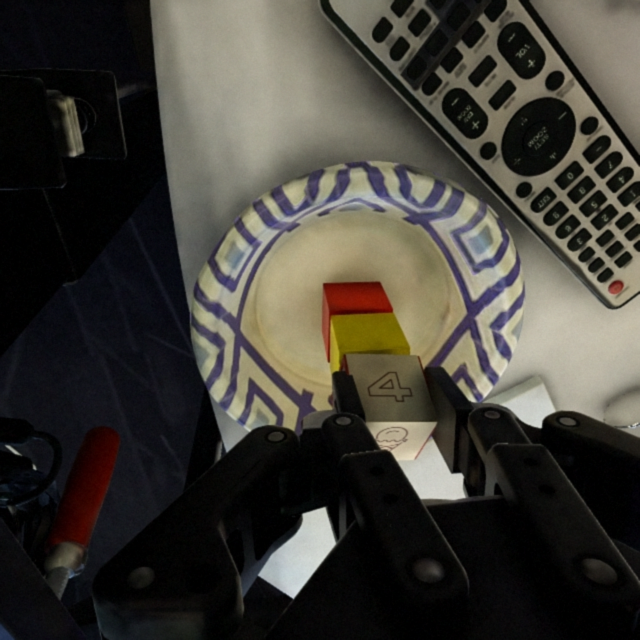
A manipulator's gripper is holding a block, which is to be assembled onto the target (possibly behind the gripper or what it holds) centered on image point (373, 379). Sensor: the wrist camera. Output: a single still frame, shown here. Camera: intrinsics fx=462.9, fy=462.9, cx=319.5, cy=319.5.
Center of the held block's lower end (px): (373, 376)
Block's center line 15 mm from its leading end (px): (380, 408)
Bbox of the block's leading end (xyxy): [330, 352, 419, 396]
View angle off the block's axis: 55 degrees
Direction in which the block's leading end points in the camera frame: [-0.10, -0.73, 0.68]
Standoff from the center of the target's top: 6 mm
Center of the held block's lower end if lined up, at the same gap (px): (376, 387)
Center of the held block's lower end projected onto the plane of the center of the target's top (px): (370, 367)

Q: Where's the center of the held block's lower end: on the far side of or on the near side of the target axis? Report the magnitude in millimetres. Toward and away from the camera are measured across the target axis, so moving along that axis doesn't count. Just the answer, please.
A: 6 mm to the near side

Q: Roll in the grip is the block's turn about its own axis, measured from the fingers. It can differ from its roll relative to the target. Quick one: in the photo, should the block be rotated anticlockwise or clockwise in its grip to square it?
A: It should be rotated anticlockwise in its grip.

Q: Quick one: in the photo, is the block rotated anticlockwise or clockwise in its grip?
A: It's rotated clockwise in its grip.

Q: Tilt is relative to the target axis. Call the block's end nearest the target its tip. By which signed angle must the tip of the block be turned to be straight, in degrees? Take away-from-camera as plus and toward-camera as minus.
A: +15°

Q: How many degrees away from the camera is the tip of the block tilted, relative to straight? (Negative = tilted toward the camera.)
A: -15°

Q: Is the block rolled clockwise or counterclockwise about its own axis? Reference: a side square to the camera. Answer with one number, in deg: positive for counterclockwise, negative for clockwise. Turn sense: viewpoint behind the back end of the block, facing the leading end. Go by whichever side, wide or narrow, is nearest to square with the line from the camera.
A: -21

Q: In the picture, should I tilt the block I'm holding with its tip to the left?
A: Yes

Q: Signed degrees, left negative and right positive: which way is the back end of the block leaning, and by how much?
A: -4°

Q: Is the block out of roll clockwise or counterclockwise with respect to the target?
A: Clockwise

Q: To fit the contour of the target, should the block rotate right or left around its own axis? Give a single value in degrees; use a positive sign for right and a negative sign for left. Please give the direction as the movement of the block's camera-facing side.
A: -8
